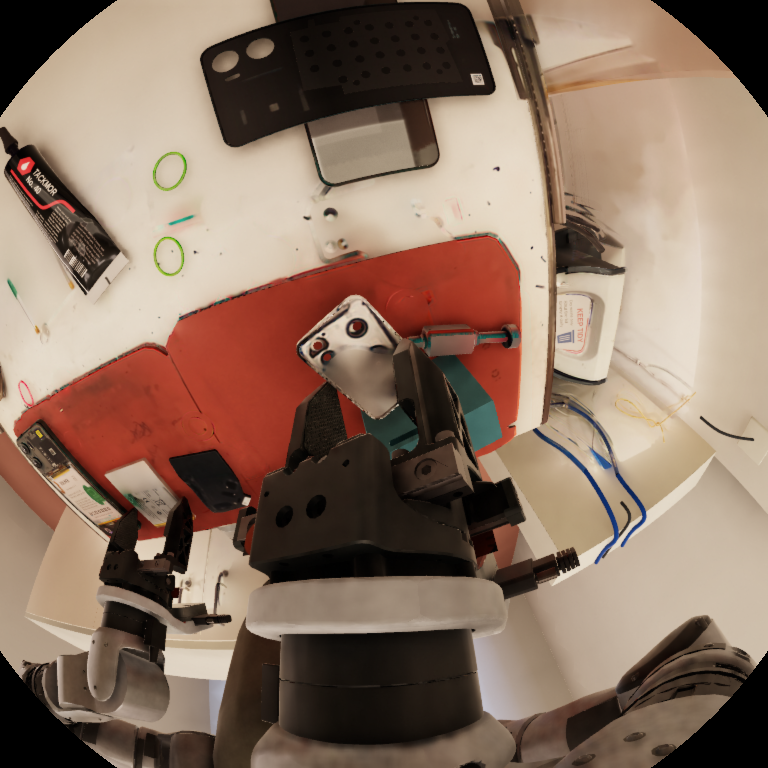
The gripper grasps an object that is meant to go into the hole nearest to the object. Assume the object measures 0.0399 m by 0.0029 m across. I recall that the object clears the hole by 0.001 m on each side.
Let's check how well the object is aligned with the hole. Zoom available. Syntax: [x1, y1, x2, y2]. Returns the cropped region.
[260, 230, 530, 500]
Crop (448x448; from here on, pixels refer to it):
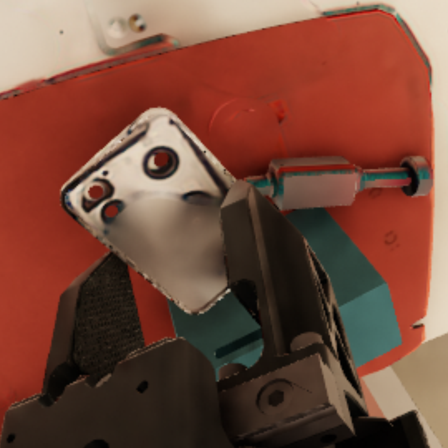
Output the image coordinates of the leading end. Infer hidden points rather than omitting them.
(241, 279)
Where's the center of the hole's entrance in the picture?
(268, 329)
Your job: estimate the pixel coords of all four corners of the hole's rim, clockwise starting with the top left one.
(213, 350), (319, 298), (324, 306), (216, 359)
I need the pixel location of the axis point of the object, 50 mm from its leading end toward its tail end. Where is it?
(137, 178)
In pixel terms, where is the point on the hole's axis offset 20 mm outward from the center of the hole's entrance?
(248, 289)
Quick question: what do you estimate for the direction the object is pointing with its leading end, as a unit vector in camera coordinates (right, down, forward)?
[0.60, 0.57, 0.57]
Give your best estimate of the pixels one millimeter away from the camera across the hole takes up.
2.0
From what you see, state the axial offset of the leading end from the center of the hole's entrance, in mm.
24.9 mm
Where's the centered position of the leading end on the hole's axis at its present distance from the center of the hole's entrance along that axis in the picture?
(242, 279)
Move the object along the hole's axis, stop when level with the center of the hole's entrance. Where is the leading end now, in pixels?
(267, 329)
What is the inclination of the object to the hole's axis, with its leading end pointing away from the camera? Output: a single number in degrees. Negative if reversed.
3.0
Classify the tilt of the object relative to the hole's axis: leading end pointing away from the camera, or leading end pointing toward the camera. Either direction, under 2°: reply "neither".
away
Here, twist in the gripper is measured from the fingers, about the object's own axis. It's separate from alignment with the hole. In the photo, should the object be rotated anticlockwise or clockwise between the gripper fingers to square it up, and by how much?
It should be rotated 15.0° clockwise between the fingers.
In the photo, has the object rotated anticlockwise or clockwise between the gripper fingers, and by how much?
It has rotated 15.0° anticlockwise between the fingers.
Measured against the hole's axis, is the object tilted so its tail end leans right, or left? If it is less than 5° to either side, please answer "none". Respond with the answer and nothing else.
left
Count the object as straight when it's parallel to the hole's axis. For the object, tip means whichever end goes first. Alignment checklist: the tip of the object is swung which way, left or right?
right
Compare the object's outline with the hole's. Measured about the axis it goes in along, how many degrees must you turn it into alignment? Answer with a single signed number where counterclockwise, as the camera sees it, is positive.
-3.9 degrees
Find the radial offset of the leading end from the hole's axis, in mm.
0.5 mm
